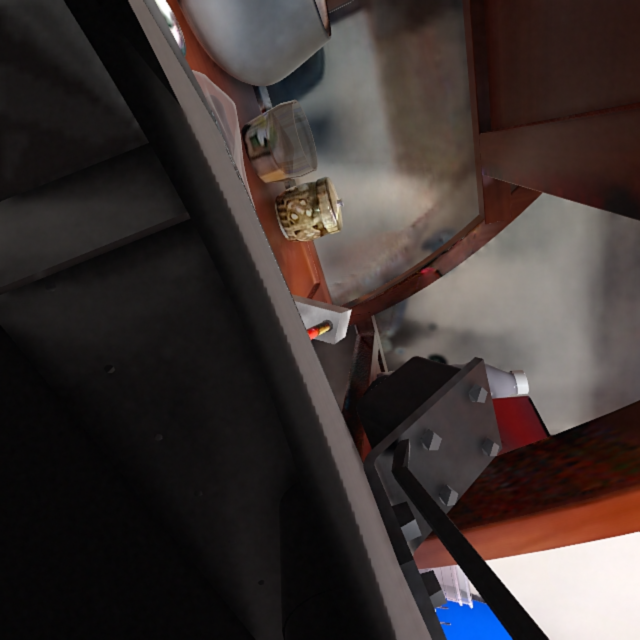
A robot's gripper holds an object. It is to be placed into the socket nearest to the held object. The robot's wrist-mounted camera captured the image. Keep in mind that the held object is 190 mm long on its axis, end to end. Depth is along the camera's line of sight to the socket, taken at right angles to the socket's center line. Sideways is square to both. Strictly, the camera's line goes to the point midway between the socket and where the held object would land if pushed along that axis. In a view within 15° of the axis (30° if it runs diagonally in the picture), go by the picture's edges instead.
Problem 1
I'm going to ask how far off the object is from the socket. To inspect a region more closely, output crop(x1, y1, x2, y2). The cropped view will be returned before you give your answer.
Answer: crop(290, 300, 390, 400)
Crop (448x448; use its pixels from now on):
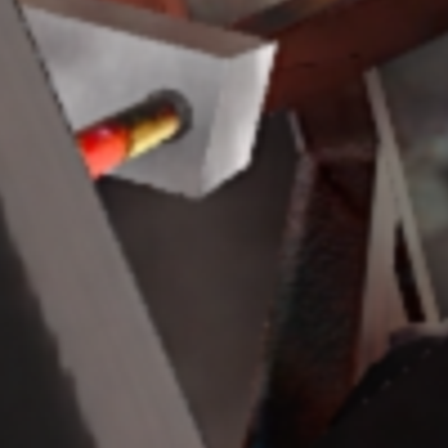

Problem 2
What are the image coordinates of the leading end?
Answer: (162,115)

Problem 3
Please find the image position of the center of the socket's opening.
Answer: (166,115)

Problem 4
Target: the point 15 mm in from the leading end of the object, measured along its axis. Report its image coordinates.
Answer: (122,135)

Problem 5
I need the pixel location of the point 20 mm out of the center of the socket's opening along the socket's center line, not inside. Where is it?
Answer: (131,130)

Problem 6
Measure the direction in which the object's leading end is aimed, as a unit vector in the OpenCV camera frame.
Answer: [0.42, -0.19, 0.89]

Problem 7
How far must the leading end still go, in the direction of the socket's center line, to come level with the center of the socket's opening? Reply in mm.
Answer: Hard to tell from this far: probably 2 to 27 mm. A closer look would help.

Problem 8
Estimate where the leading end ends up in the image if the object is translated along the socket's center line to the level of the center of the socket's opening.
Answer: (187,103)

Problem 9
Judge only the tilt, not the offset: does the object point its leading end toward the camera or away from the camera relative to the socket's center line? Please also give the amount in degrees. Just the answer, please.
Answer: 9° toward

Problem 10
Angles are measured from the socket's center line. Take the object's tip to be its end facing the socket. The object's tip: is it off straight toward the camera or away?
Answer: Toward, by 9°.

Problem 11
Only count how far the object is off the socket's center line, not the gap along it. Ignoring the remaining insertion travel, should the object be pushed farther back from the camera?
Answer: Yes.

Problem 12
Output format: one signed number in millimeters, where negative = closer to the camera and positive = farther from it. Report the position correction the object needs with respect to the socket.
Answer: 4.3

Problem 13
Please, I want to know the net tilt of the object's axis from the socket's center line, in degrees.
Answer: 9
